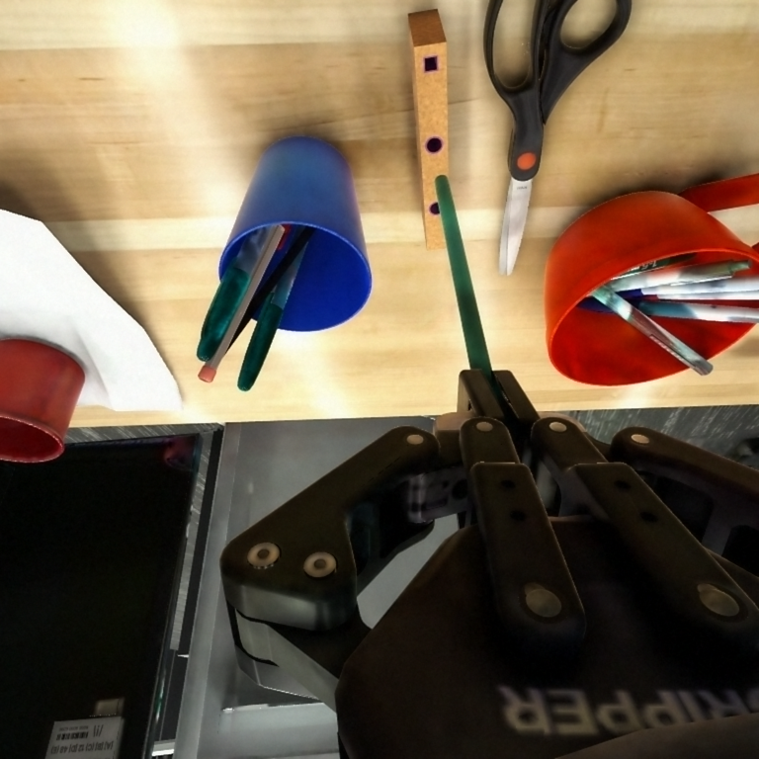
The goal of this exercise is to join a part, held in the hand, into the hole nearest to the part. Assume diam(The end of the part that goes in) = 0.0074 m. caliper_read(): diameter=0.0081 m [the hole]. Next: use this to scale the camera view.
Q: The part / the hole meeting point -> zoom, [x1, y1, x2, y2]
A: [400, 130, 500, 230]
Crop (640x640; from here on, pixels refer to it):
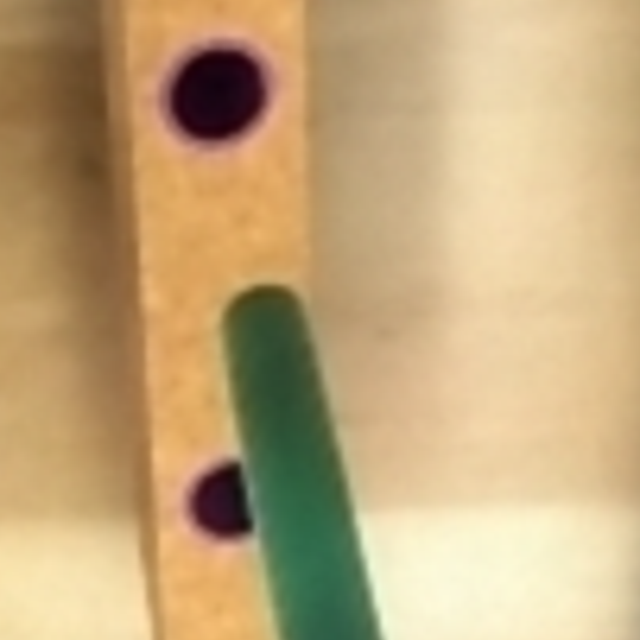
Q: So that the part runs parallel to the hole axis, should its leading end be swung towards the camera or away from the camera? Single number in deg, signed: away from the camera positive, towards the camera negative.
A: -3.7
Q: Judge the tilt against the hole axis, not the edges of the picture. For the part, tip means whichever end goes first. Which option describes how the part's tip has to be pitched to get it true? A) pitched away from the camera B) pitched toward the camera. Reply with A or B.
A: B
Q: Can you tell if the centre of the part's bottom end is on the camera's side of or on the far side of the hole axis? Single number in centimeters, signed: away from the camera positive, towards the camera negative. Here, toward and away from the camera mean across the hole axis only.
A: 0.28
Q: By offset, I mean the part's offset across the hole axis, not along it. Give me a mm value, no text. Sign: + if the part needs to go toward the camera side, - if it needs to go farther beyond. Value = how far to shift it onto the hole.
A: 2.8
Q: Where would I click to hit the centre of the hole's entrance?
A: (217,95)
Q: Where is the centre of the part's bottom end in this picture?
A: (261,317)
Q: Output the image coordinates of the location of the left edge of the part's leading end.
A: (216,329)
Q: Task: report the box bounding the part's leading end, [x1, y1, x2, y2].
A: [216, 273, 307, 359]
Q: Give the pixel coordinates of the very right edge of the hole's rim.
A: (265,81)
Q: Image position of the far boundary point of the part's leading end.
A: (269,358)
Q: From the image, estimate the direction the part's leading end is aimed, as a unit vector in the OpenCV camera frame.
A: [-0.03, -0.78, 0.63]
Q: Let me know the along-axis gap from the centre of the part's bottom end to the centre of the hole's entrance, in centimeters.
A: 2.76 cm
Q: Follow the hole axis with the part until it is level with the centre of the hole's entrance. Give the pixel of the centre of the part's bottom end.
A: (225,125)
